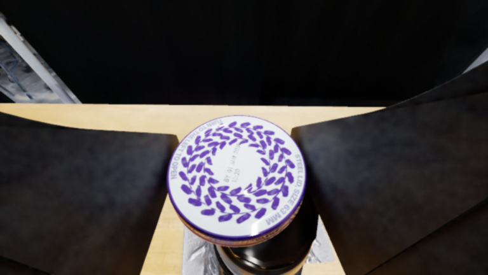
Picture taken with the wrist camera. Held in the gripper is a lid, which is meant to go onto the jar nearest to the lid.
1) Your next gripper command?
Shift the lid 16 mm to the right and 7 mm toward the viewer. Then push it straight on.
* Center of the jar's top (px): x=265, y=203
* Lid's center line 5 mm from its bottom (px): x=237, y=167
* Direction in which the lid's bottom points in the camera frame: [0.01, 0.63, 0.77]
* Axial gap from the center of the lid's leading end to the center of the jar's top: 23 mm
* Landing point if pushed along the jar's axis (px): x=238, y=190
